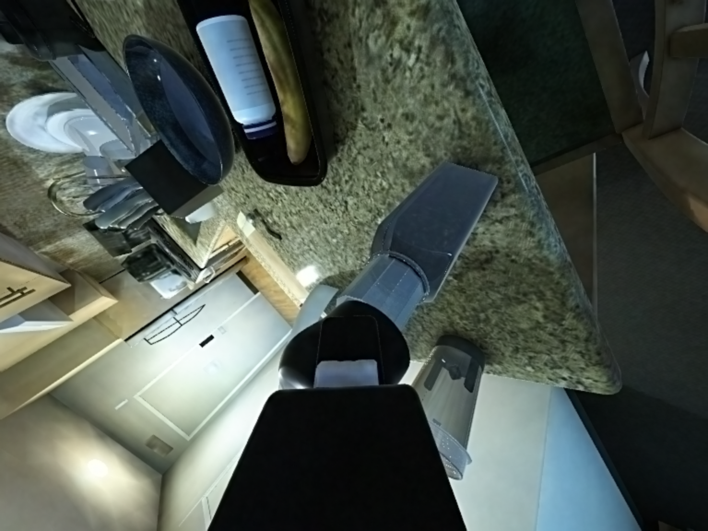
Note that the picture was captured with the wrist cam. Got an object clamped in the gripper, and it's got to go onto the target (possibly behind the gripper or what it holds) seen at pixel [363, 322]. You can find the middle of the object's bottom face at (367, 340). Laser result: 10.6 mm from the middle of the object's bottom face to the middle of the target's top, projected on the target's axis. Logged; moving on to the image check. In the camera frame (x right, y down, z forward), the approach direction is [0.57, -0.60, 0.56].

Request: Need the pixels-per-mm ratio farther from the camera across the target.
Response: 0.8
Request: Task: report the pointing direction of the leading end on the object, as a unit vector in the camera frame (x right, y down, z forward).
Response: [0.60, -0.39, 0.70]
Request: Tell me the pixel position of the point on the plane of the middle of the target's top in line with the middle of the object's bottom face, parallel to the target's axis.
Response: (378, 325)
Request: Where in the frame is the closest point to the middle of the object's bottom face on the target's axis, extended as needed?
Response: (353, 336)
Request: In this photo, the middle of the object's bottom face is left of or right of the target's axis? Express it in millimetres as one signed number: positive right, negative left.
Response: 7.2
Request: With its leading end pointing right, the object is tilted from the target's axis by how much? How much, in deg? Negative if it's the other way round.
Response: 6
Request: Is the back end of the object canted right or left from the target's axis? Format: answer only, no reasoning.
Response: Left
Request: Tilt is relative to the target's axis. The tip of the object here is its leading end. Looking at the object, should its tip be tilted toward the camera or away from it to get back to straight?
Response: toward
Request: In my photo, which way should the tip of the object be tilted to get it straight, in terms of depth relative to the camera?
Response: Toward the camera
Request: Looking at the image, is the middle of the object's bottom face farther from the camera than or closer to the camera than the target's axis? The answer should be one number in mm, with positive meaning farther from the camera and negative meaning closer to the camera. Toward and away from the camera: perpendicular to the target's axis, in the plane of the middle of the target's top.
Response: -8.2
